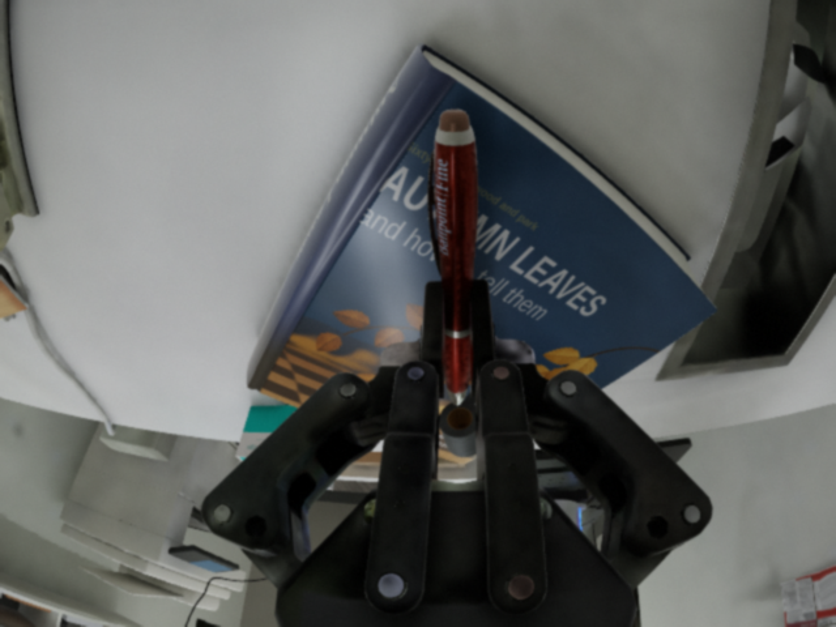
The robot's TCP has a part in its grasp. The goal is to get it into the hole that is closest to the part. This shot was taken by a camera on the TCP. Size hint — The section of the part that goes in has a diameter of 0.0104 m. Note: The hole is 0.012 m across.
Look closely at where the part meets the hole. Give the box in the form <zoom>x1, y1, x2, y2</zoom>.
<zoom>380, 320, 520, 460</zoom>
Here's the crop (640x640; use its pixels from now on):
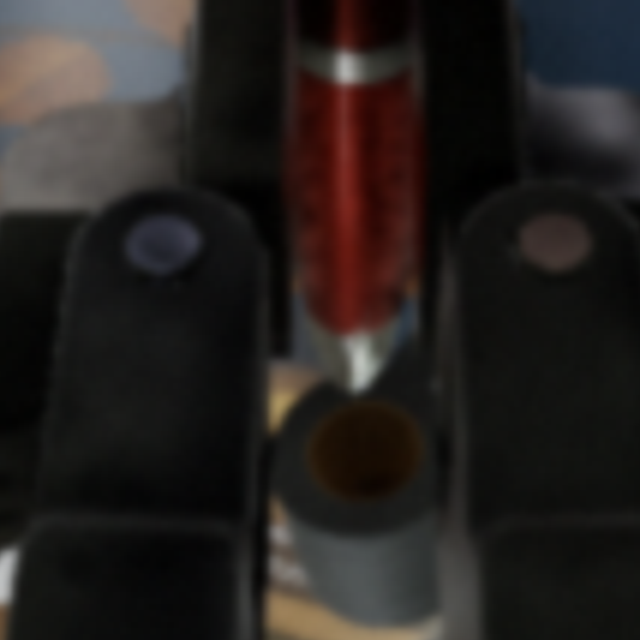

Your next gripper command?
Swing the part's rear end 8° to the left, pivoting on its leading end. Shift the part 0.6 mm to the left and 2.6 mm nearer to the camera. Then slide it straight in.

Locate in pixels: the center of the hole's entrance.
[364, 451]

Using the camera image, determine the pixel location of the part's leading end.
[352, 378]

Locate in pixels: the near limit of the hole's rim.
[376, 497]

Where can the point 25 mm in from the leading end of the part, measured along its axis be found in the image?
[352, 235]

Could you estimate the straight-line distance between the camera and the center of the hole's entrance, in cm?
20.6 cm

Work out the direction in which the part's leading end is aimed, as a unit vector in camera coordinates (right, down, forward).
[0.07, 0.71, 0.70]

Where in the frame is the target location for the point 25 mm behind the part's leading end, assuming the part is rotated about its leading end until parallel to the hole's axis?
[316, 242]

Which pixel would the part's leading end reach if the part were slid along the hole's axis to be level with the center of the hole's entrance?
[365, 430]

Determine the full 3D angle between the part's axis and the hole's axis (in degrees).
8

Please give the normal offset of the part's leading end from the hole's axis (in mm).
2.7
